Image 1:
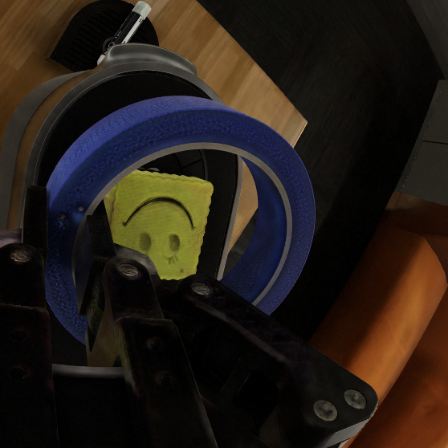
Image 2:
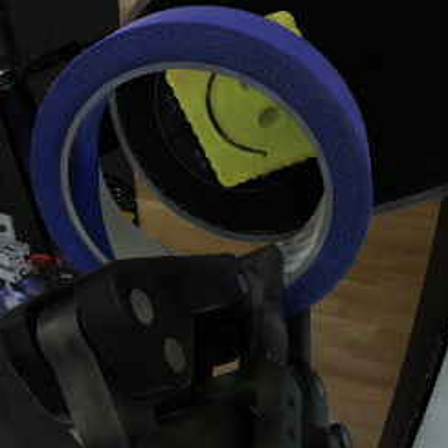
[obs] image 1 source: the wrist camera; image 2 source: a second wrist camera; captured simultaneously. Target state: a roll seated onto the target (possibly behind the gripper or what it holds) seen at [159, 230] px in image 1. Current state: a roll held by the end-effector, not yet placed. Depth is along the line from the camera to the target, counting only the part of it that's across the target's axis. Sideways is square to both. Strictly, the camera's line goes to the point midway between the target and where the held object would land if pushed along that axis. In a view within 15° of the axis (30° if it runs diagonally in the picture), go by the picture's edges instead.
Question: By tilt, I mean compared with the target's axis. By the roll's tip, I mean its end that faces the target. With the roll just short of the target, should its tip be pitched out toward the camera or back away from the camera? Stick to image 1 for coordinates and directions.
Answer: Out toward the camera

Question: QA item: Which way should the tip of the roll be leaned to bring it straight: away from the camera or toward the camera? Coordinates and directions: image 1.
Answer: The tip should be leaned 4° toward the camera.

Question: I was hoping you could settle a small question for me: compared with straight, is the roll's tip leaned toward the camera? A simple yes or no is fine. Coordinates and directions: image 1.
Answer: No

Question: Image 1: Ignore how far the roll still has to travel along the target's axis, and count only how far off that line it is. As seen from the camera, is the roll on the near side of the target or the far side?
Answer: near

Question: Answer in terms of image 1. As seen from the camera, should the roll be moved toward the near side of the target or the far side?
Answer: far

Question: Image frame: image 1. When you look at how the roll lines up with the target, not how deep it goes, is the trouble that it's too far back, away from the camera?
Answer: No

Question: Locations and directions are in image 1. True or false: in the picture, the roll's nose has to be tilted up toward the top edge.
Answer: False

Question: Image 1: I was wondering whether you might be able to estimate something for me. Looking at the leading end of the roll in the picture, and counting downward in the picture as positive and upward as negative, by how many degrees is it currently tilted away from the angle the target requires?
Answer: -14°

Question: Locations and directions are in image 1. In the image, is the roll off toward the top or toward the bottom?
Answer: Top

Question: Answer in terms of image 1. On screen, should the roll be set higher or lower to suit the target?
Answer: lower

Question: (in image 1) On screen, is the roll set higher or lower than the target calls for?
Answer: higher
